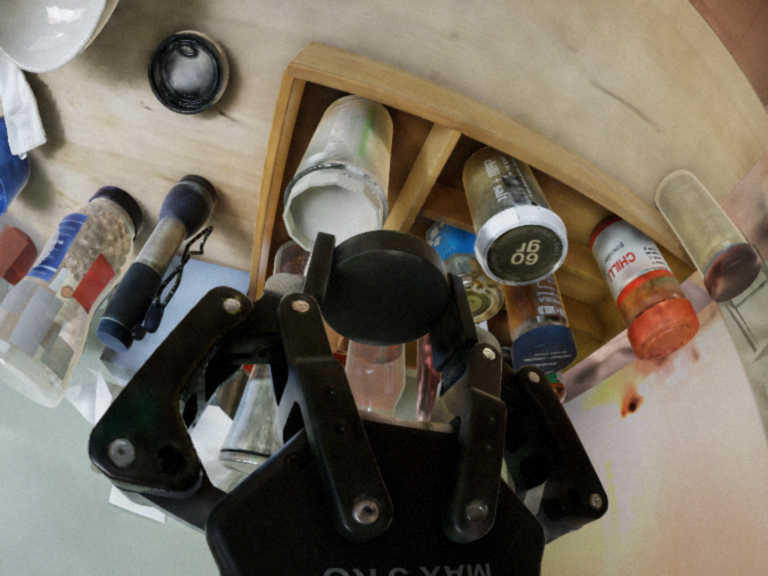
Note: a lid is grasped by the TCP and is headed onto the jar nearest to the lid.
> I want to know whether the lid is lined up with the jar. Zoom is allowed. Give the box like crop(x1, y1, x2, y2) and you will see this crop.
crop(240, 90, 540, 390)
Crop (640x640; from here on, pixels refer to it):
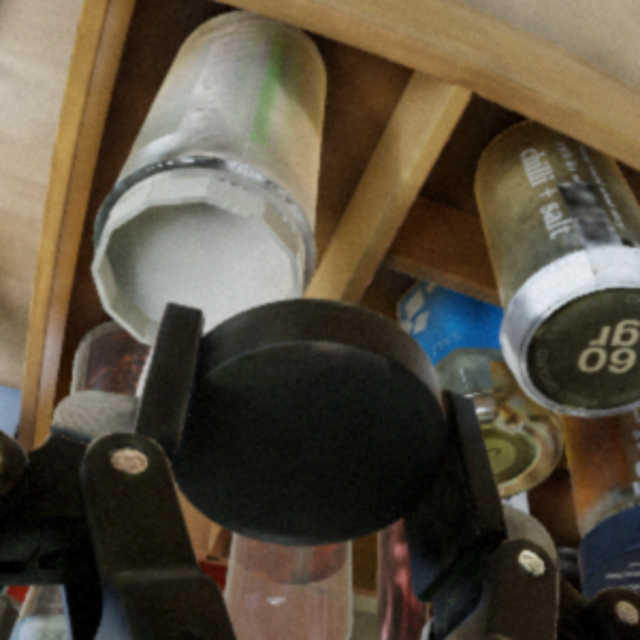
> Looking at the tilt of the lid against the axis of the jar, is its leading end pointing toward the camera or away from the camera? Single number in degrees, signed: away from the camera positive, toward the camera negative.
8
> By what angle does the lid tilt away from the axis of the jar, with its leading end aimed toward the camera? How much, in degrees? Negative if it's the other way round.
-8
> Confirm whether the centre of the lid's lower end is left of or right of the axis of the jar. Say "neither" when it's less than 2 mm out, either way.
Right
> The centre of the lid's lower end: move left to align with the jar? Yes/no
Yes
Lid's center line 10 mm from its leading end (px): x=307, y=449
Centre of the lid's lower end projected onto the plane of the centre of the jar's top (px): x=312, y=315
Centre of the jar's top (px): x=195, y=284
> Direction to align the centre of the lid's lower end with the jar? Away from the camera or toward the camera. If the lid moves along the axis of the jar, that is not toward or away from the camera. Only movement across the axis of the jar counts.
Toward
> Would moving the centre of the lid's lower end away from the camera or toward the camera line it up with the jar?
Toward
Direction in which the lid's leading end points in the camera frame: [-0.02, -0.67, 0.75]
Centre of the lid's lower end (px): x=306, y=412
